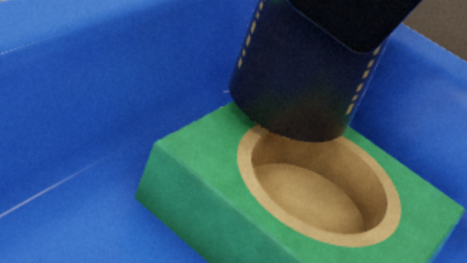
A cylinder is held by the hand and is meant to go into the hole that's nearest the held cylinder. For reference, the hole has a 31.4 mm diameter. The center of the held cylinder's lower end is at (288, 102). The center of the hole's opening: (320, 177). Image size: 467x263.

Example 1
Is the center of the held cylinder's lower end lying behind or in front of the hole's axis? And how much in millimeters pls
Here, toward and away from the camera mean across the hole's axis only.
Behind, 16.7 mm
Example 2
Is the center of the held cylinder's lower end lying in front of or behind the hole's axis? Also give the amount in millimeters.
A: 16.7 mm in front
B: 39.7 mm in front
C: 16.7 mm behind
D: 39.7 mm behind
C
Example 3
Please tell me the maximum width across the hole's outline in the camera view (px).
148 px
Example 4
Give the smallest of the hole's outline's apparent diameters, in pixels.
87 px
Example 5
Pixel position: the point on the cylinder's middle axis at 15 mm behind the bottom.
(309, 50)
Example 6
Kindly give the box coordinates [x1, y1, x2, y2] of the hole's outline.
[251, 128, 387, 233]
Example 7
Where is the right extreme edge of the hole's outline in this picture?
(386, 211)
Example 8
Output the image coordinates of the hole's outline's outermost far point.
(334, 140)
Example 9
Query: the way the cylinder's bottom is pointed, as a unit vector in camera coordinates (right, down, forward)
[-0.32, 0.85, 0.42]
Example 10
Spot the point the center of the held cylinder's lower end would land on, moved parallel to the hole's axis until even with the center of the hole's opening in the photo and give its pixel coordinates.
(283, 112)
